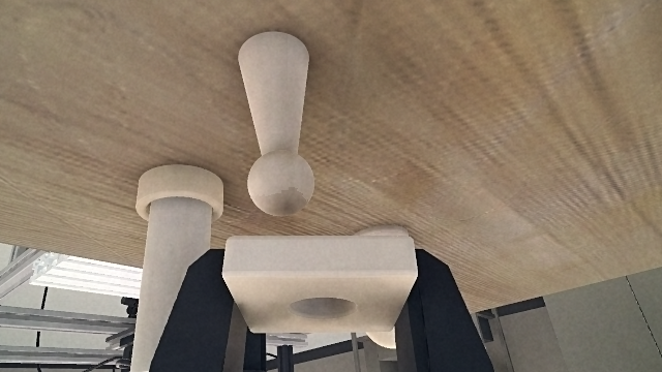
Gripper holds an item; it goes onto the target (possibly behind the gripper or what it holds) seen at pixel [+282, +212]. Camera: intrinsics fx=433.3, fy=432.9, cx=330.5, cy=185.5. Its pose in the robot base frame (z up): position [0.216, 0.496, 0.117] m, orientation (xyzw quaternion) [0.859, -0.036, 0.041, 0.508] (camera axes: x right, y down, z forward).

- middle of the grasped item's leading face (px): [321, 272]
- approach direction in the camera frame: [-0.11, -0.87, 0.48]
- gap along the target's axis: 18.8 mm
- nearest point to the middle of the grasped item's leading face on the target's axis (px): [286, 274]
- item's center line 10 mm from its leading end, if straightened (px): [324, 309]
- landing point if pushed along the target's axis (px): [315, 210]

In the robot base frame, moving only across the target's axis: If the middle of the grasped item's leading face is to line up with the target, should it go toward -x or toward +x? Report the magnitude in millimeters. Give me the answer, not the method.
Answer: 9.4 mm -x

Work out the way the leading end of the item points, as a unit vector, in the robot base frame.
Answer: [0.09, -0.08, -0.99]

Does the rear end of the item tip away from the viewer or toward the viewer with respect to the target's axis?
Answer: toward

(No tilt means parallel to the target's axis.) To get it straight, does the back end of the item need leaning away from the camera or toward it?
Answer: Away from the camera

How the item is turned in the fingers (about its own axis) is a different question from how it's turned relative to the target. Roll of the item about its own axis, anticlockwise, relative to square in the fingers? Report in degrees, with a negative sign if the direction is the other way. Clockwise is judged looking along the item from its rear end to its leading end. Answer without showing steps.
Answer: 1

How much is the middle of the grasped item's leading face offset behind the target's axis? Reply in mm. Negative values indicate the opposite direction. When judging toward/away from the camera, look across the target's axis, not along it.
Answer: 0.5

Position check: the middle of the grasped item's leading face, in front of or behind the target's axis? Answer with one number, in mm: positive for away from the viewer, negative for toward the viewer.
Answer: 0.5

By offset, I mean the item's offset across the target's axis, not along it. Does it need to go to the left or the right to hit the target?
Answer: left

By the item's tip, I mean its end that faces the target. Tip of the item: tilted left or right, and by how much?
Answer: Right by 5°

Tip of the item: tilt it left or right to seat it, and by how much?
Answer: Left by 5°
